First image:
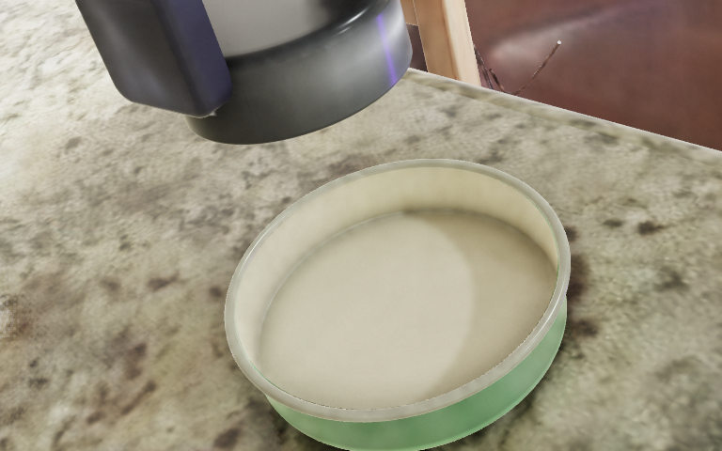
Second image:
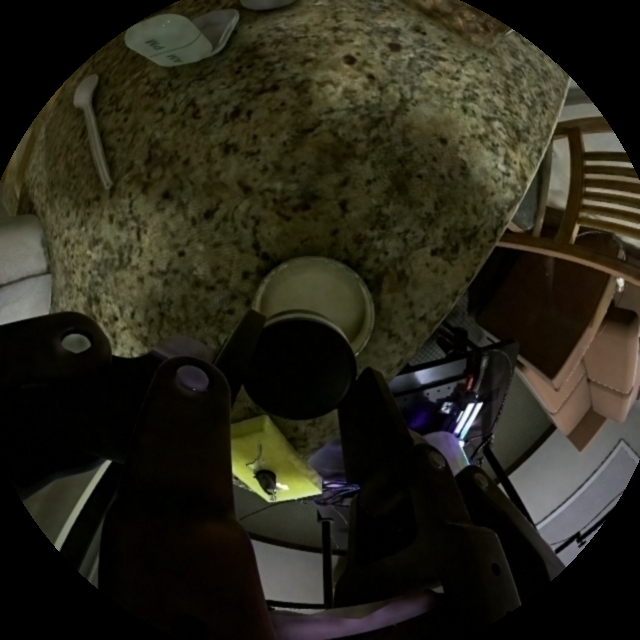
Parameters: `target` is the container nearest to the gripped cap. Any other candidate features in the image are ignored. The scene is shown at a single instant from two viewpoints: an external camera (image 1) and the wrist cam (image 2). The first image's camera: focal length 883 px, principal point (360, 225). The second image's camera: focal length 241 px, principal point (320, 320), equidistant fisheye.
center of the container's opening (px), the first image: (390, 269)
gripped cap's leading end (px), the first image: (298, 81)
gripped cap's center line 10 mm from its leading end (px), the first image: (279, 27)
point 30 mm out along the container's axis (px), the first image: (353, 160)
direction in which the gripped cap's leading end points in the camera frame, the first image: [0.26, 0.78, 0.56]
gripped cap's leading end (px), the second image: (297, 359)
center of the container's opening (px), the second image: (312, 319)
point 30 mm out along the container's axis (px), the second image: (311, 342)
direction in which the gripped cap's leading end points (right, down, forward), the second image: [-0.12, -0.32, 0.94]
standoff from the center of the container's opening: 52 mm
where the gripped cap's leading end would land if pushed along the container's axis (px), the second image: (303, 314)
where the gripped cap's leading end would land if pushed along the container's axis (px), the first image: (372, 288)
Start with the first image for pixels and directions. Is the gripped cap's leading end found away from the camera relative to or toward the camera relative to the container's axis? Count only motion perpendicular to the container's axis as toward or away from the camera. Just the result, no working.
toward
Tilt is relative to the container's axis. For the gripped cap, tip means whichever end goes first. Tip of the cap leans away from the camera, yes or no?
No
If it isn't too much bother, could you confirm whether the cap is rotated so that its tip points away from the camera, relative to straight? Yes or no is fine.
No
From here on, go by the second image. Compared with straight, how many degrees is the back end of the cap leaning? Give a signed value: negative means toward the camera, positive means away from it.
-2°
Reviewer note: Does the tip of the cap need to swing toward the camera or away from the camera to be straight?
The tip needs to swing 2° toward the camera.
